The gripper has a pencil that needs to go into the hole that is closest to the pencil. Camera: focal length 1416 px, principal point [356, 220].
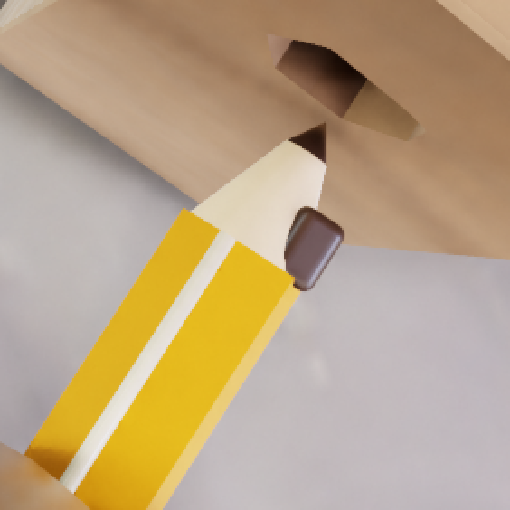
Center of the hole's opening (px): [341, 89]
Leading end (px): [325, 121]
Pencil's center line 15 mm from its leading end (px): [204, 311]
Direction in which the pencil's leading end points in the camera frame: [0.53, -0.84, 0.09]
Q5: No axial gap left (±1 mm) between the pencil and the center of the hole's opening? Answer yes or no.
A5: Yes
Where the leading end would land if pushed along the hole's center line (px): [326, 121]
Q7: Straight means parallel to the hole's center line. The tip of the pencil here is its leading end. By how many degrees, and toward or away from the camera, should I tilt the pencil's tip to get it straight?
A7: 6.9 degrees, away from the camera.
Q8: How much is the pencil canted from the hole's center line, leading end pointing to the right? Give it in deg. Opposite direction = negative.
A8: 0.2
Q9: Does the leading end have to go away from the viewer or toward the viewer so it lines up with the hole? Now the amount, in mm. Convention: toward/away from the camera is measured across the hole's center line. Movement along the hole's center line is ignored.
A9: 8.7 mm toward
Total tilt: 6.9°
